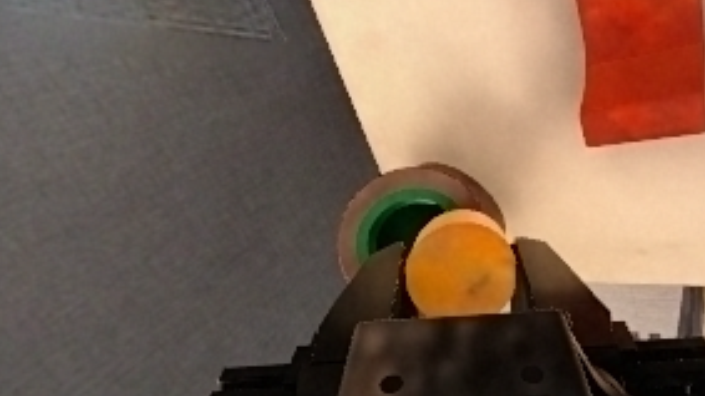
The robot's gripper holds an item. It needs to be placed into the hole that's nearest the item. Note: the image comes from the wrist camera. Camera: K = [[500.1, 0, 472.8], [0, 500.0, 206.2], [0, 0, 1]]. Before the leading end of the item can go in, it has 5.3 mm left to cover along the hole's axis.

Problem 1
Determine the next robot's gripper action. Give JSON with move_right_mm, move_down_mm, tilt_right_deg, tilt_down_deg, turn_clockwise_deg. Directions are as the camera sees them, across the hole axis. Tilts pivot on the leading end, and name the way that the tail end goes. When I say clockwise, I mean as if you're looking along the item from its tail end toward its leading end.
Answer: {"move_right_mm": -14.2, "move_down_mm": -3.2, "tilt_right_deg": -1, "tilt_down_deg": -11, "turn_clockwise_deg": 0}
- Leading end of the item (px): (461, 253)
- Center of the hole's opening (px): (414, 242)
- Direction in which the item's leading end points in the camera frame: [-0.03, -0.12, 0.99]
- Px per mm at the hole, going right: 3.3
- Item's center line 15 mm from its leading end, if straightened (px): (459, 254)
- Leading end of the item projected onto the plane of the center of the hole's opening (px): (461, 253)
